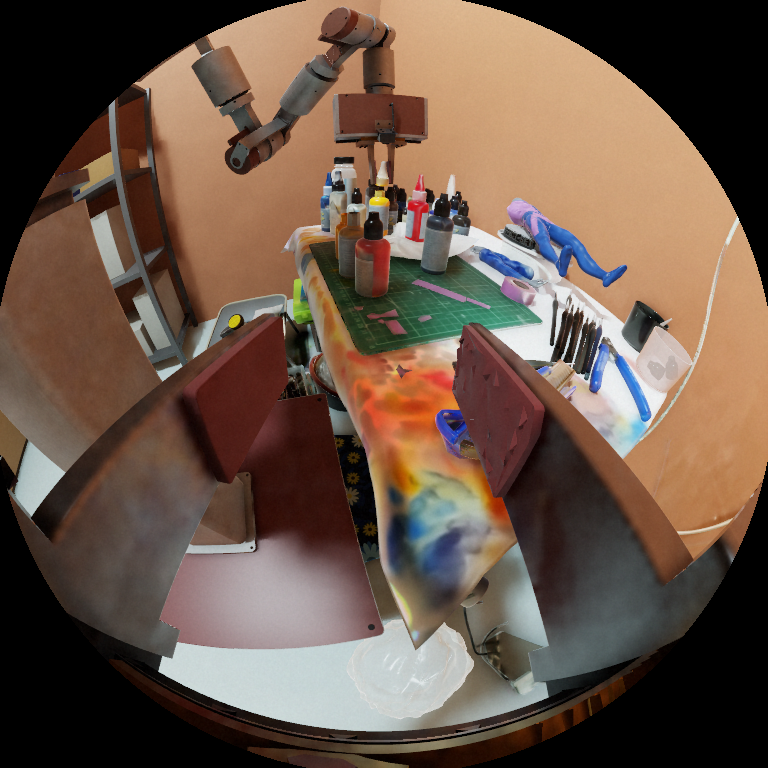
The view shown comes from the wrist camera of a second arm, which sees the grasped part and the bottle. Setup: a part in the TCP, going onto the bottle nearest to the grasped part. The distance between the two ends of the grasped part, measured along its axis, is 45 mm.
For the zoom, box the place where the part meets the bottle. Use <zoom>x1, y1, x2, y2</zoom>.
<zoom>330, 110, 430, 210</zoom>
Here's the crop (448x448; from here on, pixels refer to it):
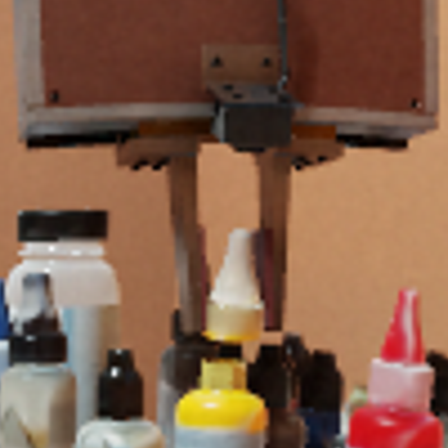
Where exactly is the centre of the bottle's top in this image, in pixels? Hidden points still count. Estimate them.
(224, 362)
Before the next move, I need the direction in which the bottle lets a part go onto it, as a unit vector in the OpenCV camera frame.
[-0.06, 0.68, 0.73]
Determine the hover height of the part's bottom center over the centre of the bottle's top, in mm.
10 mm
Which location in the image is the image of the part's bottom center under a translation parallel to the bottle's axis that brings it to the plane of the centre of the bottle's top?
(230, 360)
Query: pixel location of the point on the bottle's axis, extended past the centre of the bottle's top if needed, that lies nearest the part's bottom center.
(225, 337)
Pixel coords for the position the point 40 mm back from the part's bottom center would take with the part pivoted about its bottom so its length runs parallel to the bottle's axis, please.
(237, 241)
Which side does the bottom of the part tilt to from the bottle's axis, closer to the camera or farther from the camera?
Farther
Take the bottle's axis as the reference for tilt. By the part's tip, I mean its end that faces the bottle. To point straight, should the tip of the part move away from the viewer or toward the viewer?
toward
